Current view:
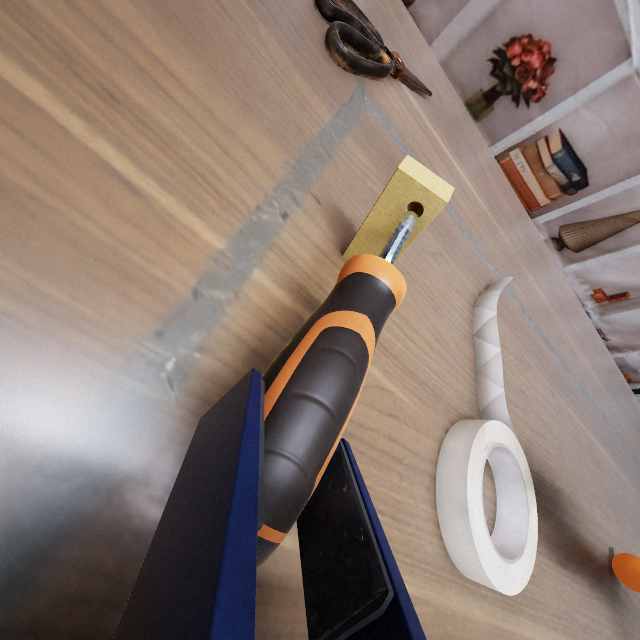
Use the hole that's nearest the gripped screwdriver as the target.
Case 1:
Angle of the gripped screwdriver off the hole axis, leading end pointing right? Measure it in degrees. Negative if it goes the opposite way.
0

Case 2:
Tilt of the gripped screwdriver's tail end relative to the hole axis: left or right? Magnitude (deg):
0°

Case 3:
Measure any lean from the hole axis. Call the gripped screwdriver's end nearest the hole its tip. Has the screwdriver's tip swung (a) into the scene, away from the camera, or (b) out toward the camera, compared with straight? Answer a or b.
b

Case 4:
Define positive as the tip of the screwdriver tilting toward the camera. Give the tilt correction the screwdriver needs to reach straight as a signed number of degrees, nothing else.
-9

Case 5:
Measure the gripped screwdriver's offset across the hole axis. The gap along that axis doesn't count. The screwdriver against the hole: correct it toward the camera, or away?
toward the camera

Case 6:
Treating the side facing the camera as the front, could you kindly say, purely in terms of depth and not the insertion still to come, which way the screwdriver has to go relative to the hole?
Toward the front
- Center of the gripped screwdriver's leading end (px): [410, 217]
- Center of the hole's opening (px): [414, 210]
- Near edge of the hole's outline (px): [419, 202]
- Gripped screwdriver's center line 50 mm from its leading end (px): [374, 279]
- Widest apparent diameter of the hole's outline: 18 px
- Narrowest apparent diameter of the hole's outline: 17 px
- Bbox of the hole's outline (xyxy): [406, 201, 423, 218]
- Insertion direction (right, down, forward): [0.45, -0.68, 0.58]
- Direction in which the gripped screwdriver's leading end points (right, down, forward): [0.49, -0.75, 0.44]
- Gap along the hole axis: 5.2 mm
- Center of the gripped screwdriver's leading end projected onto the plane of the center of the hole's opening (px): [413, 213]
